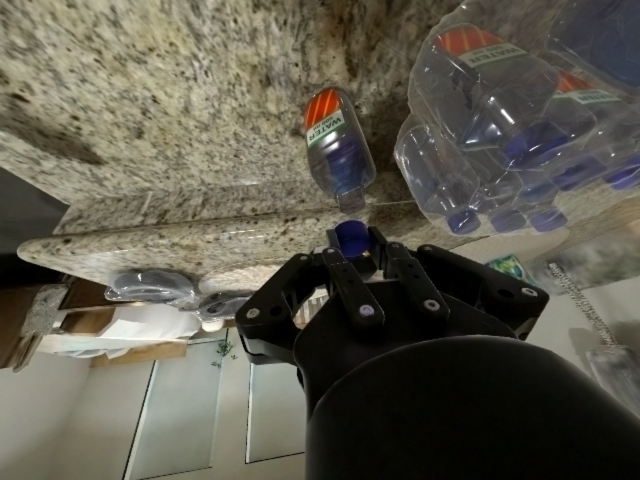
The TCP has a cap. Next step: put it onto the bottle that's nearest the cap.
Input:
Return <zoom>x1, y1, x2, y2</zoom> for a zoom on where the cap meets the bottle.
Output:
<zoom>290, 160, 390, 260</zoom>
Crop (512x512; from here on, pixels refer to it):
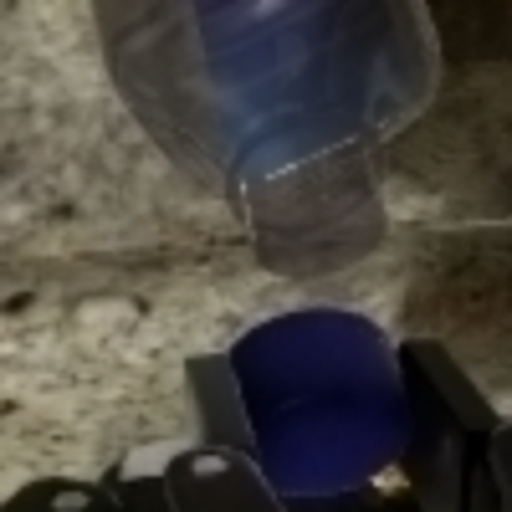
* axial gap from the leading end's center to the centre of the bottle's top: 26.7 mm
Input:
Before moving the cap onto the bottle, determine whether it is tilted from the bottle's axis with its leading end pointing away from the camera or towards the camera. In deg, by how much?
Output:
9.8° away
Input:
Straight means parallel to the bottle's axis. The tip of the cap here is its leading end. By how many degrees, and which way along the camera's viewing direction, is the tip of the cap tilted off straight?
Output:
9.8° away from the camera
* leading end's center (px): x=305, y=369
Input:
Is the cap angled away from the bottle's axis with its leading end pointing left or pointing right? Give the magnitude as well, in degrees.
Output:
0.1° right
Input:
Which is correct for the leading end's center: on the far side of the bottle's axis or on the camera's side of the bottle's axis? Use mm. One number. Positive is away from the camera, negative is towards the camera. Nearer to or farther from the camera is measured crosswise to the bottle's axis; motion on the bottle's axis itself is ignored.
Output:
0.4
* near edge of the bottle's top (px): x=310, y=193
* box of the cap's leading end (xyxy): [217, 305, 394, 424]
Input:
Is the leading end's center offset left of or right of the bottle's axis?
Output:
left
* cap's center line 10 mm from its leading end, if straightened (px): x=316, y=418
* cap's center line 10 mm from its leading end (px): x=315, y=413
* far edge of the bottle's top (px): x=328, y=276
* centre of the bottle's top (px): x=320, y=236
